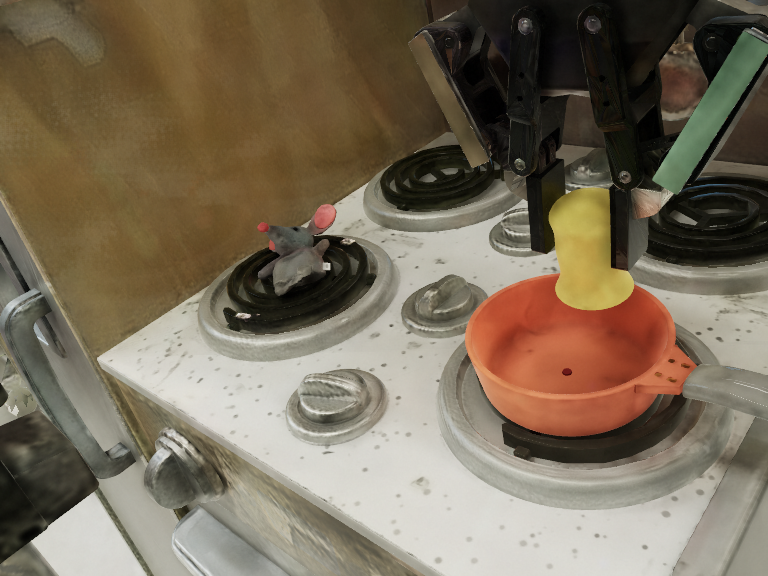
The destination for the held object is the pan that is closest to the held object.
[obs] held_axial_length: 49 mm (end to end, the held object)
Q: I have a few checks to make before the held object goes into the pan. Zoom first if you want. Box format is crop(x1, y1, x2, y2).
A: crop(308, 116, 768, 576)
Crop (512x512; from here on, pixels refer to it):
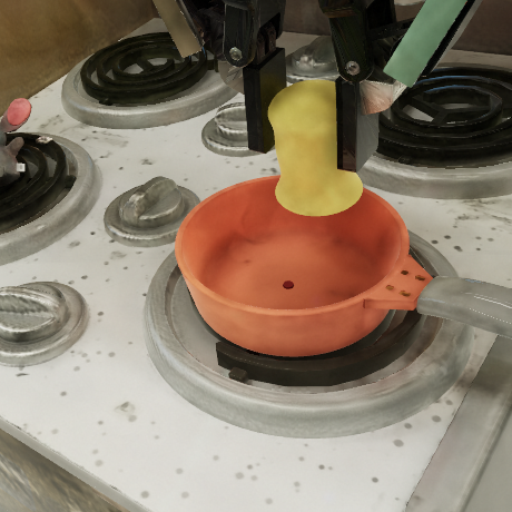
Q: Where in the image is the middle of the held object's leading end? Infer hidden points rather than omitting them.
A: (318, 190)
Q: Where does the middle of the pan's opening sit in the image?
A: (286, 237)
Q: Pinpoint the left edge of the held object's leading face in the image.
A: (275, 193)
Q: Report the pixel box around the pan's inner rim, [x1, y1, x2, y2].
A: [182, 179, 399, 309]
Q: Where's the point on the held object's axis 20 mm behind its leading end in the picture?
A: (315, 150)
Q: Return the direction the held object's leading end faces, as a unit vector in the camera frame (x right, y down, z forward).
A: [0.24, 0.78, 0.58]
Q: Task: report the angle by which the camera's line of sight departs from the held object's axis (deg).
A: 51
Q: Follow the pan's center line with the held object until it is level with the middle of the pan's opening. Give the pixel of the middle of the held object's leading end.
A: (318, 202)
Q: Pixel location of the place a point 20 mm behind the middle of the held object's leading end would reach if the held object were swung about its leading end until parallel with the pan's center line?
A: (316, 148)
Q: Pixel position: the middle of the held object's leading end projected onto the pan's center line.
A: (286, 224)
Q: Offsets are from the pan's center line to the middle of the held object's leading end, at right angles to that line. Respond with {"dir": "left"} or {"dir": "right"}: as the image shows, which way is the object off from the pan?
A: {"dir": "right"}
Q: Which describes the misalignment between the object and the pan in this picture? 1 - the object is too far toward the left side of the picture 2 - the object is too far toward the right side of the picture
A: 2
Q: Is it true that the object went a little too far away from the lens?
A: Yes
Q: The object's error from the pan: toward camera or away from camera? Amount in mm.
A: Away from camera, 23 mm.
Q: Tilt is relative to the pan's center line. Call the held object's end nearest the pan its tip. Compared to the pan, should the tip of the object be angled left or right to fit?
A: Left.
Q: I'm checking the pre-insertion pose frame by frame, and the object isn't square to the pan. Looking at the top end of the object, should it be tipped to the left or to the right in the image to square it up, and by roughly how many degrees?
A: To the right, about 2°
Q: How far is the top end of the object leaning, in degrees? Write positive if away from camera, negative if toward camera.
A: -5°
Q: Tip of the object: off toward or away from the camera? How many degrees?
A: Away, 5°
